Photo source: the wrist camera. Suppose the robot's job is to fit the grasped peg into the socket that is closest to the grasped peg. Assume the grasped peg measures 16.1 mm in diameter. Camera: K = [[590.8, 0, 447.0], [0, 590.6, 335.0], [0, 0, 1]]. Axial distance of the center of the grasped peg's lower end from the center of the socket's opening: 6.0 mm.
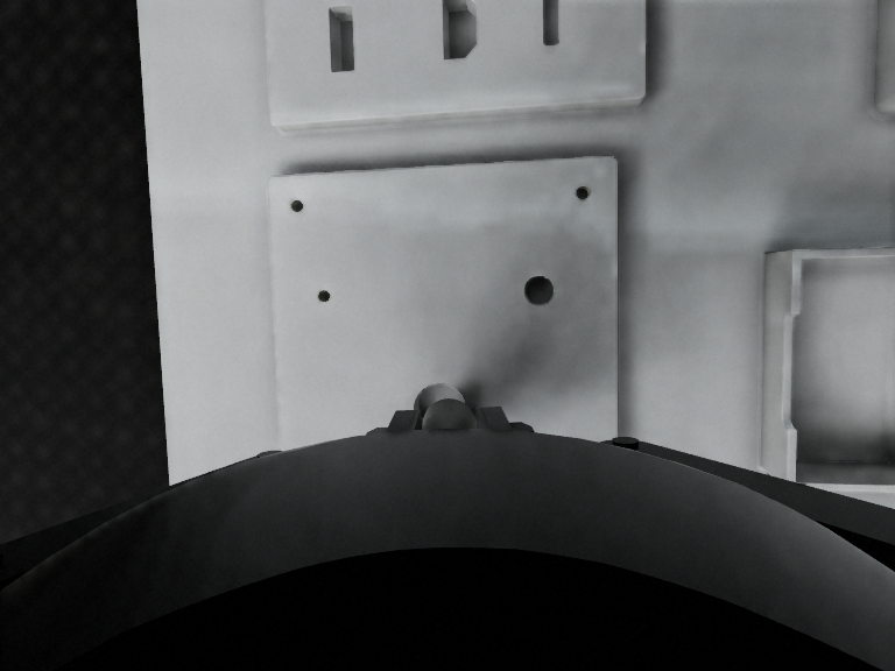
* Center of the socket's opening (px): (440, 410)
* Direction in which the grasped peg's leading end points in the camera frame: [0.00, -0.16, 0.99]
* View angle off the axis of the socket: 16 degrees

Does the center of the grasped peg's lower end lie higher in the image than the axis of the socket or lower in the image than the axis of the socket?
Lower

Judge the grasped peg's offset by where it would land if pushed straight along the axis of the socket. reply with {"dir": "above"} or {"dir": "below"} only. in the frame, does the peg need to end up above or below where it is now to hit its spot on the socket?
{"dir": "above"}

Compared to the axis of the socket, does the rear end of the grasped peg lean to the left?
No
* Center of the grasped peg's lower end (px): (449, 423)
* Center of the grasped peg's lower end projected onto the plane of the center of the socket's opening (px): (452, 418)
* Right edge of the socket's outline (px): (466, 411)

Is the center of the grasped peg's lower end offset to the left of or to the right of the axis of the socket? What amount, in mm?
Right, 3.9 mm

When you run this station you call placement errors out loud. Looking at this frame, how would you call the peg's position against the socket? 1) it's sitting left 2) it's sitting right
2
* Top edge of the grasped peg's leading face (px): (449, 397)
